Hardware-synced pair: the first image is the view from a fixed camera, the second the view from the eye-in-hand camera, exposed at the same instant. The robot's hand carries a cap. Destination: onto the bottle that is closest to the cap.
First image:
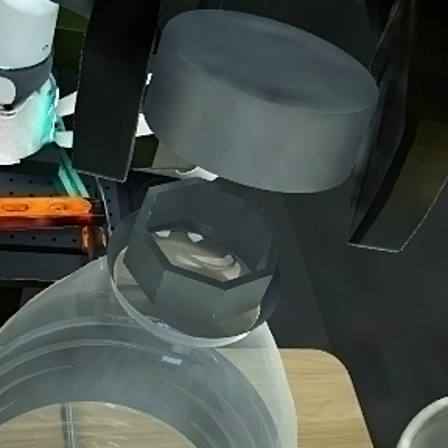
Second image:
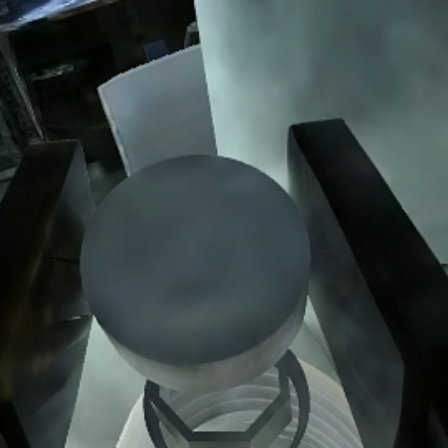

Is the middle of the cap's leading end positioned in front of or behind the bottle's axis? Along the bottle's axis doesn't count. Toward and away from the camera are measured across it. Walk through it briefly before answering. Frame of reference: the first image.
The first image: lower end at (248, 135), bottle at (210, 229)
The second image: lower end at (200, 283), bottle at (218, 370)
Let g be the gap along the axis, d the offset away from the first image's camera, and s the offset to the right in the first image
s ≈ 0.1 mm
In the first image it looks 13.1 mm out along the axis: 0.73 g + 0.68 d = 13.1
In the second image it looks 11.0 mm out along the axis: 0.47 g - 0.85 d + 0.25 s = 11.0
Solving: g = 19.8 mm, d = -2.0 mm
=> in front
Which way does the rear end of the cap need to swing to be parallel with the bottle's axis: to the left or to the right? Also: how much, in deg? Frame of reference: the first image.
right, 3 deg
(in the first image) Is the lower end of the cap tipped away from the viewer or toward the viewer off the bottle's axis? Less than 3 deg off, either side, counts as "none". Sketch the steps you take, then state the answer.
Lower end at (248, 135)
10 mm back along its center line: (271, 64)
If it were straight, that would be at (273, 72)
The difference has a component of 8.6 px away from the viewer
At about 4.37 px/mm, that's 8.6 / 4.37 = 2.0 mm
Its rear end leans asin(2.0 / 10) = 12° that way, so its lower end points toward the viewer
=> toward
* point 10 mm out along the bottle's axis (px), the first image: (230, 180)
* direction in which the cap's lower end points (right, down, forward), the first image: [-0.29, 0.81, 0.51]
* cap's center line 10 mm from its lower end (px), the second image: (192, 249)
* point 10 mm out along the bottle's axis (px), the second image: (209, 335)
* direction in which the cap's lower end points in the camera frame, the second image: [0.15, 0.60, 0.78]
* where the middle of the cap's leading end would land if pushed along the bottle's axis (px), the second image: (218, 357)
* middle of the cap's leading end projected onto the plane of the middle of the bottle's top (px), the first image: (207, 239)
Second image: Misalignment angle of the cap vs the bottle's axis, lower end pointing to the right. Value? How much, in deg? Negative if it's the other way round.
0
